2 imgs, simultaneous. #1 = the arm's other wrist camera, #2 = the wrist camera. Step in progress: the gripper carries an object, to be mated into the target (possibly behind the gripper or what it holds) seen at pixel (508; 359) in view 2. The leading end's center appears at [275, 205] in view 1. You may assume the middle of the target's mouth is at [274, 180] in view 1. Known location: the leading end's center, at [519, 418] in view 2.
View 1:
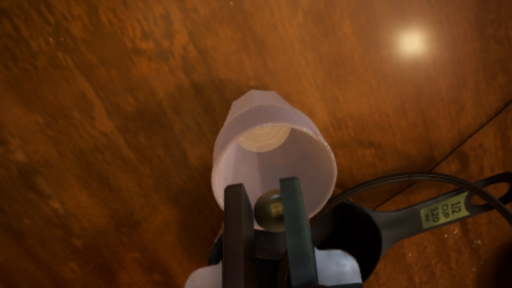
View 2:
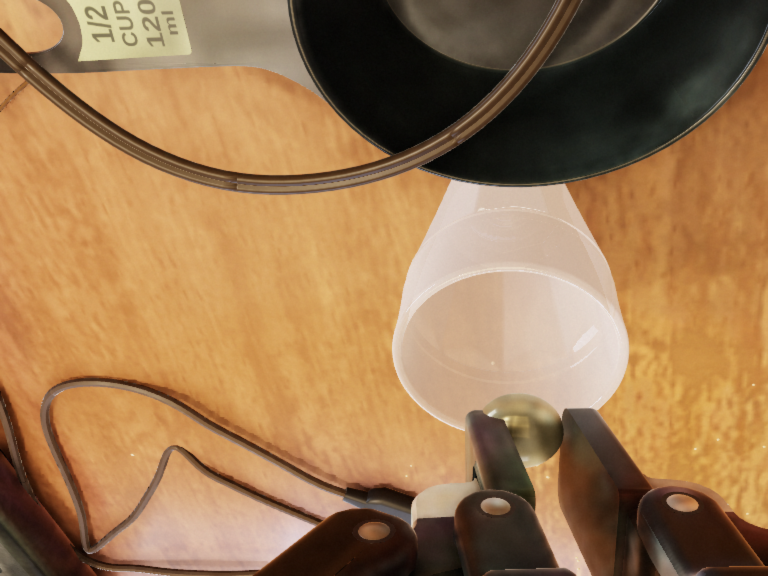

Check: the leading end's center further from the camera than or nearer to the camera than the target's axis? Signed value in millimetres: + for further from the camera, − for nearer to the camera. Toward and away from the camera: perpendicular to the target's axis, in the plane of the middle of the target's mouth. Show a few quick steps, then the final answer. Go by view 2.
View 2: leading end at [519, 418], target at [508, 359]
View 1: leading end at [275, 205], target at [274, 180]
Let g be the gap along the axis, d the offset away from view 2's camera, and s the offset to the right in view 2
s ≈ 1.9 mm
In view 2 it looks 11.9 mm out along the axis: 0.67 g + 0.74 d - 0.01 s = 11.9
In view 1 it looks 8.7 mm out along the axis: 0.53 g - 0.84 d + 0.06 s = 8.7
Solving: g = 17.1 mm, d = 0.6 mm
Answer: 0.6
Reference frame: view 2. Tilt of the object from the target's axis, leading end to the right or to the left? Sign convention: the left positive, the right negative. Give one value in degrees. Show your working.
Leading end at [519, 418]
10 mm back along its center line: [519, 455]
If it were straight, that would be at [520, 457]
The difference has a component of 0.7 px to the left
At about 5.3 px/mm, that's 0.7 / 5.3 = 0.1 mm
Its back end leans asin(0.1 / 10) = 1° that way, so its leading end points to the right
Answer: -1
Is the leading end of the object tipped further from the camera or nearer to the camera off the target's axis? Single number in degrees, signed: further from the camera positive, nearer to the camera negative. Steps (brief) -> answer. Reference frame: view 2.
If it were straight, the object would be seen about 46° from end-on
It's seen about 43° from end-on
Its back end leans 46 - 43 = 3° nearer to the camera, so its leading end points further from the camera
Answer: 3
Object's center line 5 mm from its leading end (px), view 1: [277, 213]
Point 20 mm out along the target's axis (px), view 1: [282, 209]
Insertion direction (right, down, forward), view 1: [-0.09, -0.44, 0.89]
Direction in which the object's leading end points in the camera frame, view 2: [0.13, -0.57, 0.81]
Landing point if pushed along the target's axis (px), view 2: [517, 361]
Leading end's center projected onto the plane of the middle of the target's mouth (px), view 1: [269, 180]
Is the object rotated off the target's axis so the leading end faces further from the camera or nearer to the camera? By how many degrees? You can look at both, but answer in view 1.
Nearer, 3°
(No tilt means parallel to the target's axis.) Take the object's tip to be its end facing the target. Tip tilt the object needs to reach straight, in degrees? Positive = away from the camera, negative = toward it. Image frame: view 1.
+3°
